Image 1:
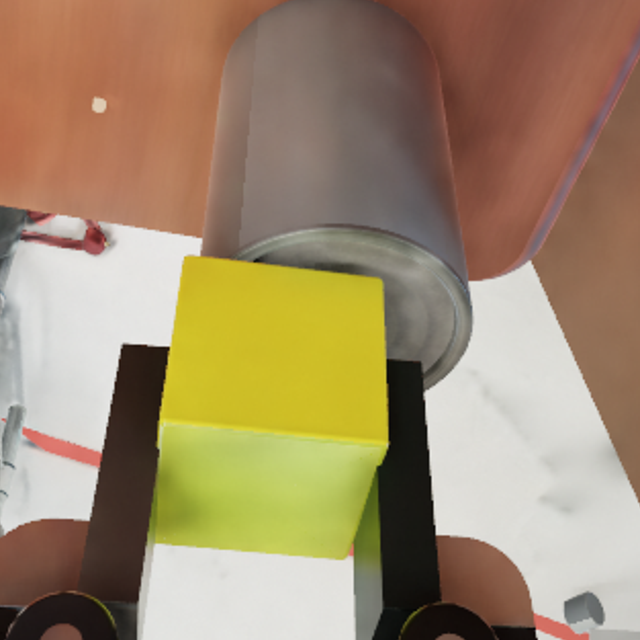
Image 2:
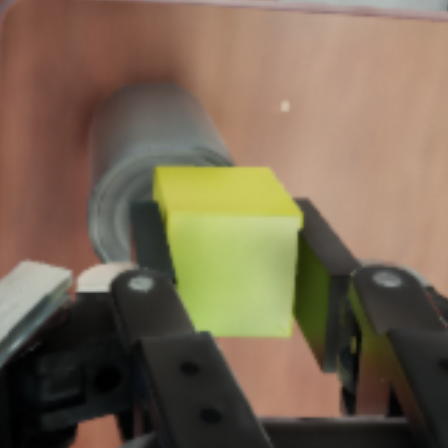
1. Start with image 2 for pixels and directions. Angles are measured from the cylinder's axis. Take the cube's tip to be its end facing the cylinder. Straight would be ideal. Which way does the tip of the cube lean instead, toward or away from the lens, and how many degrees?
Away from the lens, 2°
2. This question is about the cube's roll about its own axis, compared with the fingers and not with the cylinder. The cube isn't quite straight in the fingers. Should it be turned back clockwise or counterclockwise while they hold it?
It should be turned back counterclockwise, 2 degrees.
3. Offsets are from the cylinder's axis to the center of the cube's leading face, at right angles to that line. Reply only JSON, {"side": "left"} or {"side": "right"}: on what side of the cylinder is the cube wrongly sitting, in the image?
{"side": "right"}
